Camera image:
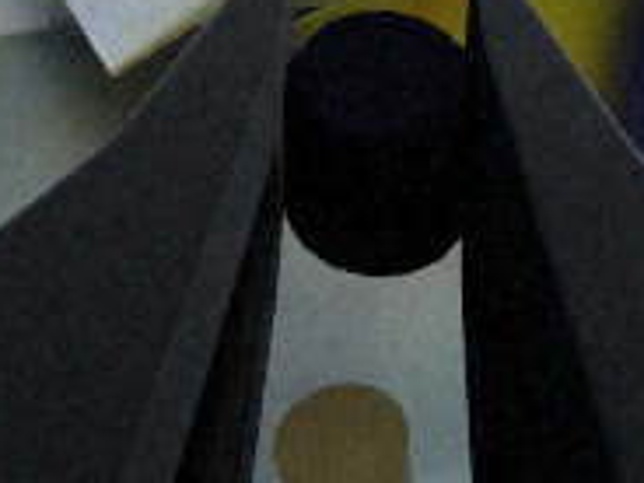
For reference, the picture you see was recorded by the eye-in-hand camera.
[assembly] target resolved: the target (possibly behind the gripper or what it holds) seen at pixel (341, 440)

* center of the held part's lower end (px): (376, 201)
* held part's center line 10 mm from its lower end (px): (381, 108)
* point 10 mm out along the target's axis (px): (323, 347)
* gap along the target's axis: 21 mm
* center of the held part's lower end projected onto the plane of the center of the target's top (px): (409, 401)
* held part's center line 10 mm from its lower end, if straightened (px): (359, 97)
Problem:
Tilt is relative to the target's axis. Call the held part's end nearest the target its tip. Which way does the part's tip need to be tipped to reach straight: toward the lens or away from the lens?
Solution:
Toward the lens, by 9°.
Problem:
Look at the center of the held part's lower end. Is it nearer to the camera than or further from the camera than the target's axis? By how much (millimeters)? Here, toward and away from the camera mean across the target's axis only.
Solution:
further, 2 mm
